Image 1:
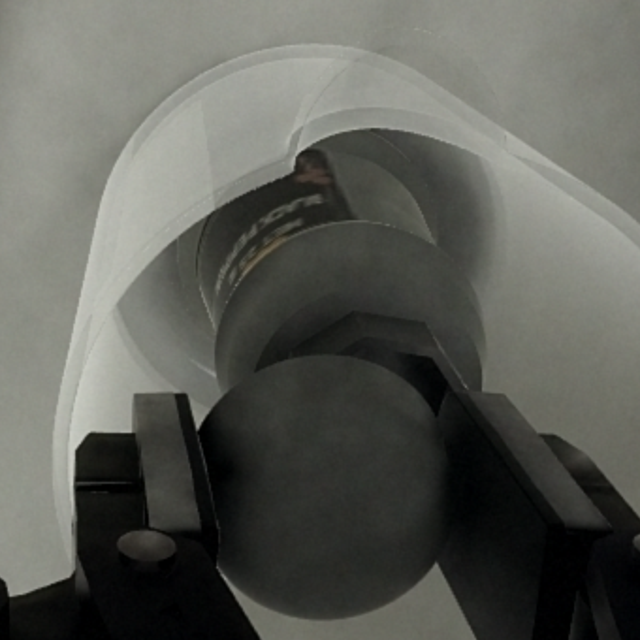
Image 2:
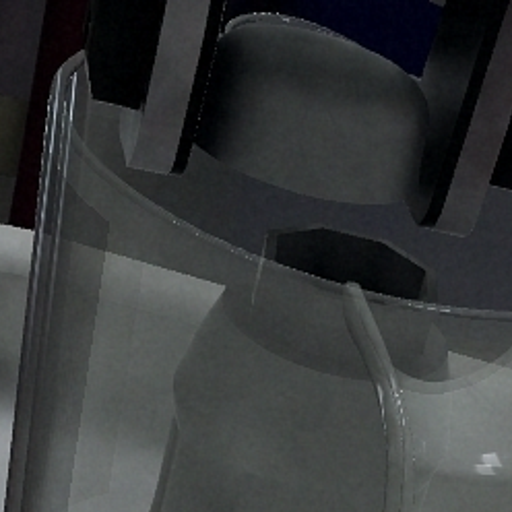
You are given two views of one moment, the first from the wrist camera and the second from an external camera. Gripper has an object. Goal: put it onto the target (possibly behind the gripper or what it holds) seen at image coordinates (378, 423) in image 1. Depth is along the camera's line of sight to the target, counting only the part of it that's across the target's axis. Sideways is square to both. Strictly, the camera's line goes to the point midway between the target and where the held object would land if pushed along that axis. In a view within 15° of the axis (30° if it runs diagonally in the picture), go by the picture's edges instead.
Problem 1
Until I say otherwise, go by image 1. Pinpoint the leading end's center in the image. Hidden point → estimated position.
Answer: [315, 474]

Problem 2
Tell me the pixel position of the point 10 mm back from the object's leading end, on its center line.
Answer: [331, 516]

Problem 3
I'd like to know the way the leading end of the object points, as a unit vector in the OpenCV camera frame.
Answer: [-0.03, -0.39, 0.92]

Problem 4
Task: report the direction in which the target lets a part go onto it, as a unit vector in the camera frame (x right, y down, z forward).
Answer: [0.00, -0.42, 0.91]

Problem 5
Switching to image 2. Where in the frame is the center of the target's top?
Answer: [352, 265]

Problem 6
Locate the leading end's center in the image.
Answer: [301, 150]

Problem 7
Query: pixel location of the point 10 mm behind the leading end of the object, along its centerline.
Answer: [321, 78]

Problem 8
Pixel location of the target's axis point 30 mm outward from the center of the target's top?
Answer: [409, 55]

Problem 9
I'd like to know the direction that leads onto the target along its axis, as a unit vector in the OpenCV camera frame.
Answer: [-0.30, 0.84, 0.46]

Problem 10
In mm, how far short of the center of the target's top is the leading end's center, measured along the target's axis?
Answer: 14 mm

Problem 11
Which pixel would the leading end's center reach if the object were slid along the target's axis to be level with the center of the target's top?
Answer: [276, 251]

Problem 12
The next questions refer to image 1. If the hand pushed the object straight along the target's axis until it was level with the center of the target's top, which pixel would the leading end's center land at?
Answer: [299, 419]

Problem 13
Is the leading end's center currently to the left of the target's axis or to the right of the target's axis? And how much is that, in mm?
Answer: Left, 9 mm

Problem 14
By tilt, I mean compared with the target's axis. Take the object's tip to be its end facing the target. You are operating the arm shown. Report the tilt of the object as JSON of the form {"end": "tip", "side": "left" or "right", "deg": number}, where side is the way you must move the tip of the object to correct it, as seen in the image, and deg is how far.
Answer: {"end": "tip", "side": "right", "deg": 2}

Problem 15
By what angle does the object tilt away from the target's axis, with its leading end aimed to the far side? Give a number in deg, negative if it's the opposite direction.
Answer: 1

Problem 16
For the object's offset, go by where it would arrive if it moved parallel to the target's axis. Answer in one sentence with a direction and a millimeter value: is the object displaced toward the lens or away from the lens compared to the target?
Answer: It is displaced 4 mm toward the lens.

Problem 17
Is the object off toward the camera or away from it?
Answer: toward

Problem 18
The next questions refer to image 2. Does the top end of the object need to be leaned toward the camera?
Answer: Yes

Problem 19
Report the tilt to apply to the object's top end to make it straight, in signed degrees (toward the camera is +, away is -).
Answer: +2°
